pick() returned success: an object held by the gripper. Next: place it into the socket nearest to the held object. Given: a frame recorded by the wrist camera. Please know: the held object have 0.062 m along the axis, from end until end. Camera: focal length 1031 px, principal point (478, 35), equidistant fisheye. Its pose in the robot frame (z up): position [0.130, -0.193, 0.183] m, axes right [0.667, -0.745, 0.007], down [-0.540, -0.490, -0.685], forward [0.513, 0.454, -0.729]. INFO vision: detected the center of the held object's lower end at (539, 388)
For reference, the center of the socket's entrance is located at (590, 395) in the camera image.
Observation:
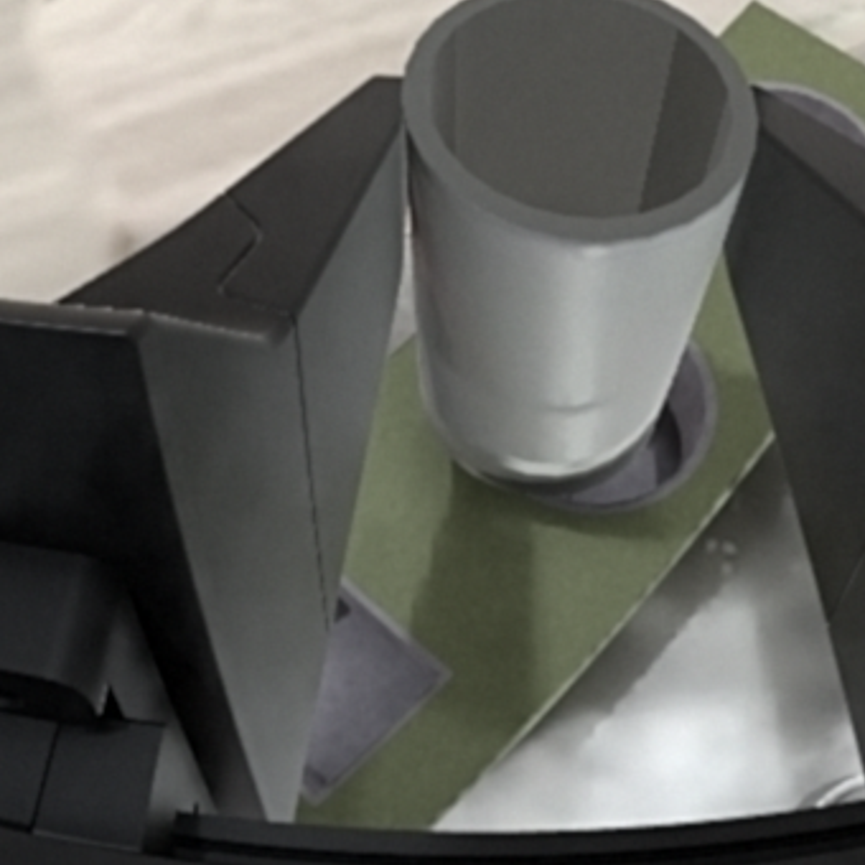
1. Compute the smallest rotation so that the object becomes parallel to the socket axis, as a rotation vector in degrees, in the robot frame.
[1, -2, 0]
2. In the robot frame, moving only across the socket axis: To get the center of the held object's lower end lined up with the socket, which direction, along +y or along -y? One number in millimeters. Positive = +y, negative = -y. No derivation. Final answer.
-4
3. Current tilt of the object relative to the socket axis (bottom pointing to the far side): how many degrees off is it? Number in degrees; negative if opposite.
-2.4
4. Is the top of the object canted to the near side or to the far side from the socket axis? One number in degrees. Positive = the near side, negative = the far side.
-2.4
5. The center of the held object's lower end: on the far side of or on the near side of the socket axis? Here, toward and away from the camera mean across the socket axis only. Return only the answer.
near side
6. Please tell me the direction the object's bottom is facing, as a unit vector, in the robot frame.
[-0.04, -0.02, -1.00]
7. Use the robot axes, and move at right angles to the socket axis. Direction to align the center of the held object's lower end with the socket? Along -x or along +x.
+x
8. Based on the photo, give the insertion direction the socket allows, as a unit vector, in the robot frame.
[0.00, 0.00, -1.00]
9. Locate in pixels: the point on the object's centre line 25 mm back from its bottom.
(552, 299)
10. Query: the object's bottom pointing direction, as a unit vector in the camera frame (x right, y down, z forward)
[-0.02, 0.71, 0.70]
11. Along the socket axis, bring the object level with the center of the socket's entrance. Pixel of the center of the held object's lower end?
(535, 415)
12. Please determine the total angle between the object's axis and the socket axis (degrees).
2.4
